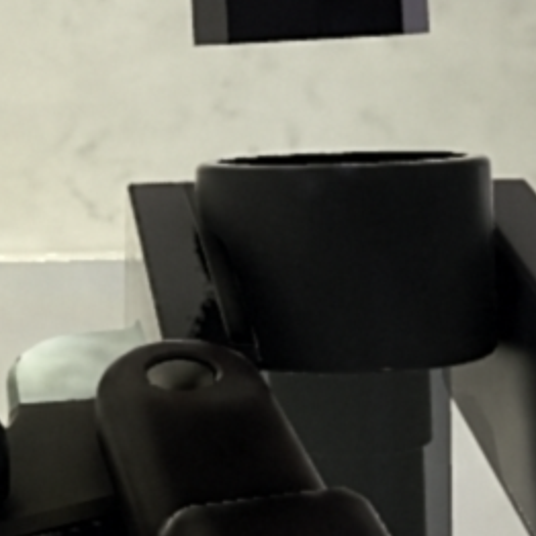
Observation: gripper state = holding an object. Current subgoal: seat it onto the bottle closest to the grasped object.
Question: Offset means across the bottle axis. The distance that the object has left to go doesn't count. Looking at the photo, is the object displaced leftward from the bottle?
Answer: No

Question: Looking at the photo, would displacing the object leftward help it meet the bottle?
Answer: Yes
